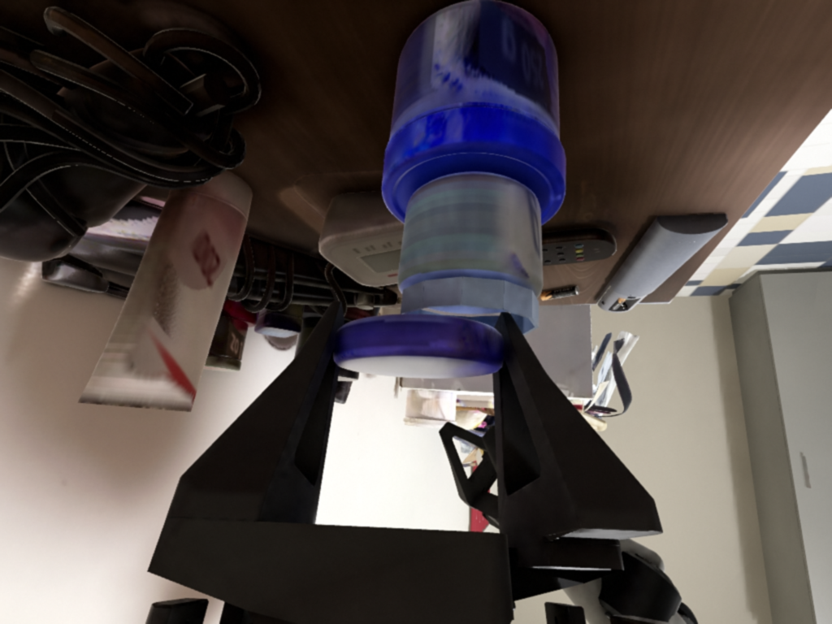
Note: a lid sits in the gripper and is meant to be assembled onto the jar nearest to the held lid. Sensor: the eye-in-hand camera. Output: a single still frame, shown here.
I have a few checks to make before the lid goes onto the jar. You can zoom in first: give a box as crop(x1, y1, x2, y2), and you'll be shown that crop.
crop(200, 80, 600, 480)
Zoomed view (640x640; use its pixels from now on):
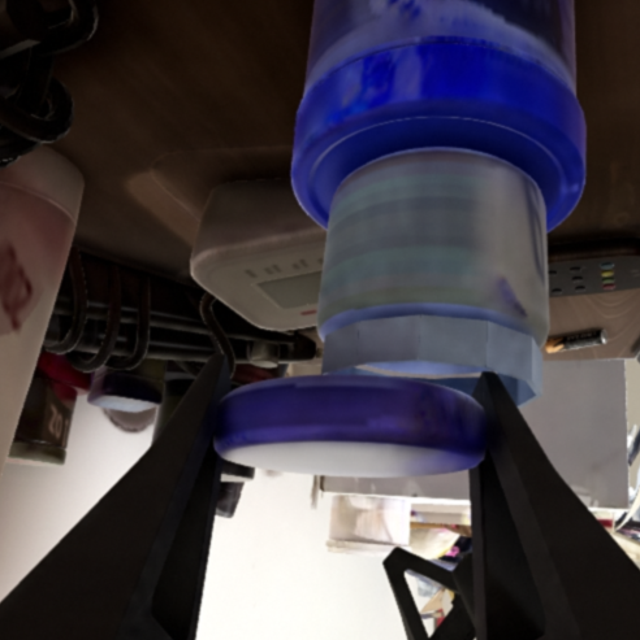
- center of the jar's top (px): x=426, y=391
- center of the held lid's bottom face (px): x=353, y=405
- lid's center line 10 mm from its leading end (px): x=351, y=448
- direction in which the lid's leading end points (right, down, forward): [0.05, -0.96, 0.28]
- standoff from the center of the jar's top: 6.6 mm
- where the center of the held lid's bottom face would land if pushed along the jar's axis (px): x=355, y=377
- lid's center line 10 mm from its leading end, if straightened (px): x=350, y=448
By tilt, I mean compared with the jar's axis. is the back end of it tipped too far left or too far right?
right
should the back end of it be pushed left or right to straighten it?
left
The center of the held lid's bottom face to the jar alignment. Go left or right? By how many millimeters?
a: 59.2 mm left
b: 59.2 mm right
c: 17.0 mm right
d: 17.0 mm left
c
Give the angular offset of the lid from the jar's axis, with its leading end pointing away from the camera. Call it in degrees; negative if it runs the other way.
1
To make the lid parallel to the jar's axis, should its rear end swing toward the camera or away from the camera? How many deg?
away, 1°
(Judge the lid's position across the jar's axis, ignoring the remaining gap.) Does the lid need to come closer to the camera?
No.
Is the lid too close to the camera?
Yes.
